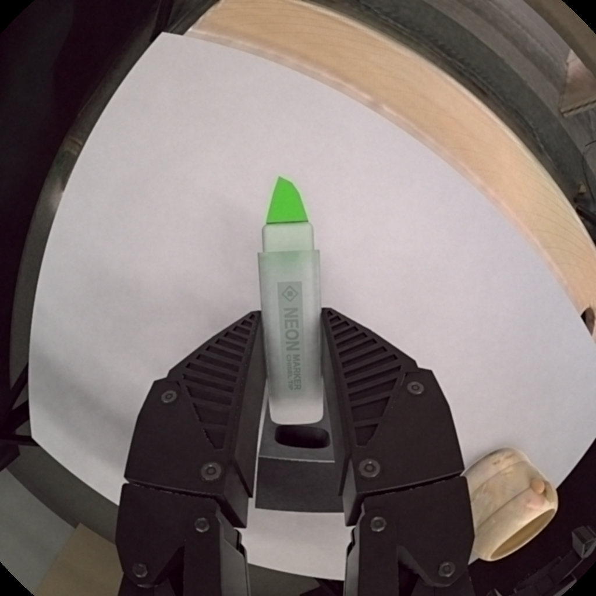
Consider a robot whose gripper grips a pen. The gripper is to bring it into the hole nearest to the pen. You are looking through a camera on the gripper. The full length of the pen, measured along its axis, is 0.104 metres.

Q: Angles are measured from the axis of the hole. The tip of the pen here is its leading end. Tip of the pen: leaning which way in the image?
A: Right
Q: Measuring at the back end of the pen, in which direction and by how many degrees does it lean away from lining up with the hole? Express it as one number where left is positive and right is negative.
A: +9°
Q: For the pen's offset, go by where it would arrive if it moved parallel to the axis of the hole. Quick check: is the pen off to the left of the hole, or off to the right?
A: It's off to the left.
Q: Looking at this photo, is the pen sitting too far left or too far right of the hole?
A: It's sitting too far left.
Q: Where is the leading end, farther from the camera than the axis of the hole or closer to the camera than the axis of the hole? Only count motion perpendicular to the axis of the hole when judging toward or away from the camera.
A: Farther
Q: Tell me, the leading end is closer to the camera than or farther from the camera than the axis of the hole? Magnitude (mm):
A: Farther, 5.3 mm
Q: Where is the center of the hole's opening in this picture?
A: (302, 436)
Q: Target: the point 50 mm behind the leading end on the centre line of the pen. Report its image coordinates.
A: (291, 313)
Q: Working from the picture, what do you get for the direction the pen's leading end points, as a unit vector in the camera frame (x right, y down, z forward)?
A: [0.04, 0.98, 0.19]
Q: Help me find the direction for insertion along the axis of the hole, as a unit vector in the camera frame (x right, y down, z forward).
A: [-0.12, 0.97, 0.19]
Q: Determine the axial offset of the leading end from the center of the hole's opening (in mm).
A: 6.8 mm
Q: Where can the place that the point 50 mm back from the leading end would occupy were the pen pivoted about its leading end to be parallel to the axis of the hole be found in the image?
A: (312, 314)
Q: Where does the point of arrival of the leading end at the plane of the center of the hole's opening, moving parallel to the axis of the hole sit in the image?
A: (295, 428)
